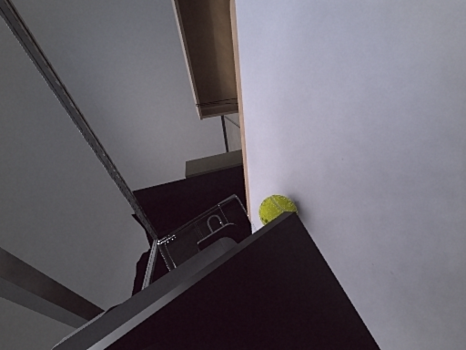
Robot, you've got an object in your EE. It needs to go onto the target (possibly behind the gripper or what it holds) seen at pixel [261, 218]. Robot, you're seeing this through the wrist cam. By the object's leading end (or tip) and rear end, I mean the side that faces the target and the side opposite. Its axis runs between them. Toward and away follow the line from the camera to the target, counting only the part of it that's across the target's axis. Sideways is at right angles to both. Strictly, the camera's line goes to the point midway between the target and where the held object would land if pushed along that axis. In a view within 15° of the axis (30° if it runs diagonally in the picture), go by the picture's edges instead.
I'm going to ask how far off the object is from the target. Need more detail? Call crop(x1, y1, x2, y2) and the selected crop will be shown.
crop(160, 170, 330, 340)
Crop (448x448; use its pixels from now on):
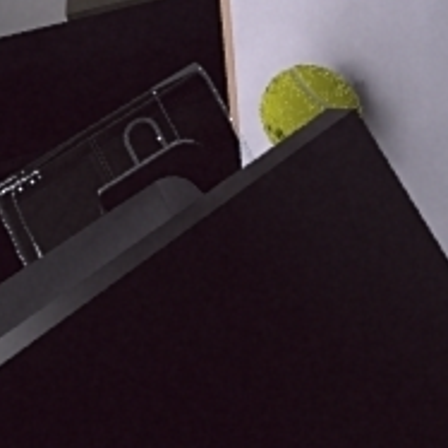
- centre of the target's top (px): [266, 126]
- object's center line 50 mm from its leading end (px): [131, 191]
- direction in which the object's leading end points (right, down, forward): [0.85, -0.46, 0.26]
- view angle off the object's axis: 84 deg
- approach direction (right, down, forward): [0.96, -0.24, 0.17]
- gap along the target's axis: 47.4 mm
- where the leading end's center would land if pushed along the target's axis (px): [267, 125]
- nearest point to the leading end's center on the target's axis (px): [199, 147]
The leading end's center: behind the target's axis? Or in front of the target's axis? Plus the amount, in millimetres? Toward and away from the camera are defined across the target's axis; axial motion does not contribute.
Unclear from this view: probably between 21.0 mm in front and 3.0 mm behind. I'd look again from closer, or from another side.
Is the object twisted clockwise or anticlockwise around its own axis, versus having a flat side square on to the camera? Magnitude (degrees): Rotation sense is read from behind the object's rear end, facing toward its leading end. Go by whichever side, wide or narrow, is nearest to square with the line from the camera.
clockwise, 11 deg
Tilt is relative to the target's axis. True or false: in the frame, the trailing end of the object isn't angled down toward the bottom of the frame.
False
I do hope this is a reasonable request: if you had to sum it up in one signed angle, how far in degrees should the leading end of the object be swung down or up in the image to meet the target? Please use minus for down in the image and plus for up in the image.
-15°
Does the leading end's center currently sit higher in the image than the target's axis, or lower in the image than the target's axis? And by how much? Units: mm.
higher, 0.2 mm
